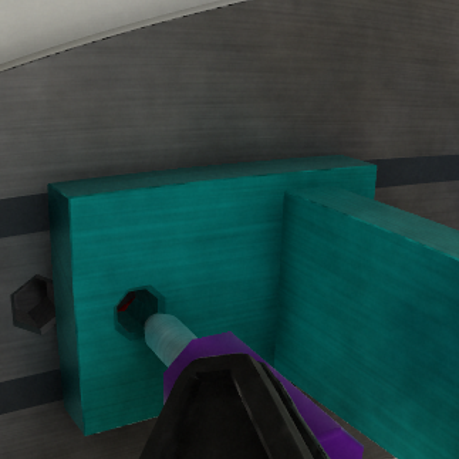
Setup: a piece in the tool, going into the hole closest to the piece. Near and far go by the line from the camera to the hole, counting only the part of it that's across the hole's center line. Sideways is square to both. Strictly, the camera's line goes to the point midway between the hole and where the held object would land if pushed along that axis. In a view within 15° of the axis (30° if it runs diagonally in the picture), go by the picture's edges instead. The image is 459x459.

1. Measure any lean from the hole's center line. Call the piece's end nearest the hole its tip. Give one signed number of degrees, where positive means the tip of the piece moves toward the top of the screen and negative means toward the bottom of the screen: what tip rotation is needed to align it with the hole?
-3

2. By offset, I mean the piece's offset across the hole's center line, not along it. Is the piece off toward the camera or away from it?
away
